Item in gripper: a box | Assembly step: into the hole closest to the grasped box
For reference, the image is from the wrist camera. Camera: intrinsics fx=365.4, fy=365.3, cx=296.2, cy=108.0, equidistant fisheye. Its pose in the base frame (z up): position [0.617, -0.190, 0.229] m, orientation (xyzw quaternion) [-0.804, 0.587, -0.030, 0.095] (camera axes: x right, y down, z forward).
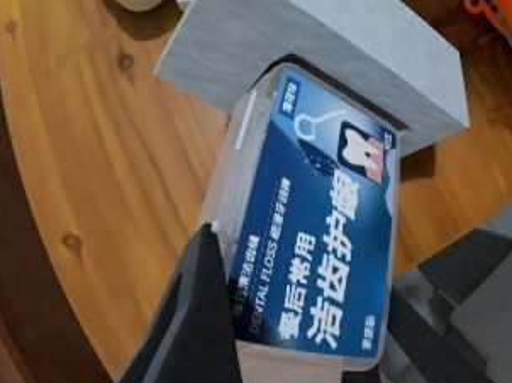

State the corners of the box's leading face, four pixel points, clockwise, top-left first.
(246, 95), (288, 56), (395, 123), (345, 148)
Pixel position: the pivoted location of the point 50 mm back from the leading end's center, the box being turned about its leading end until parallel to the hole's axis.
(299, 235)
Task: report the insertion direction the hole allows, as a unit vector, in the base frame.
[0.89, 0.14, -0.43]
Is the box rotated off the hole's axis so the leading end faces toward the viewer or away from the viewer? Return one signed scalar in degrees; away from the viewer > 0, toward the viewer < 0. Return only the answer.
0
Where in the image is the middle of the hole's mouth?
(329, 111)
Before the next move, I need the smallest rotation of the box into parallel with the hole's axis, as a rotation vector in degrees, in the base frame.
[0, 0, 0]
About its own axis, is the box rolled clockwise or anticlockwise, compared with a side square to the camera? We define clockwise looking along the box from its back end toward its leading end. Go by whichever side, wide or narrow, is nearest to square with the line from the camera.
clockwise
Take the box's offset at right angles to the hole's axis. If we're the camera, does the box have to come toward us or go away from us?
away from us
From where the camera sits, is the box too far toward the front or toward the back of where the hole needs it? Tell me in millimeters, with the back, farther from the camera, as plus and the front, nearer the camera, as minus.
-2.7 mm
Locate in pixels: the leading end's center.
(321, 109)
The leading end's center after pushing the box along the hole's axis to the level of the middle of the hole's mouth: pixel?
(322, 106)
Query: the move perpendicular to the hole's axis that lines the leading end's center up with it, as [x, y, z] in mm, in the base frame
[-0.7, -3.4, -2.5]
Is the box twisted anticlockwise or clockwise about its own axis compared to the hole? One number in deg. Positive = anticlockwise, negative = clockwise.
0
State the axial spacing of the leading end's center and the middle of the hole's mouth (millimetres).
1.6 mm
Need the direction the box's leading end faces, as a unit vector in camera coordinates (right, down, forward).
[0.17, -0.80, 0.57]
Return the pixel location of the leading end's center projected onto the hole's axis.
(329, 114)
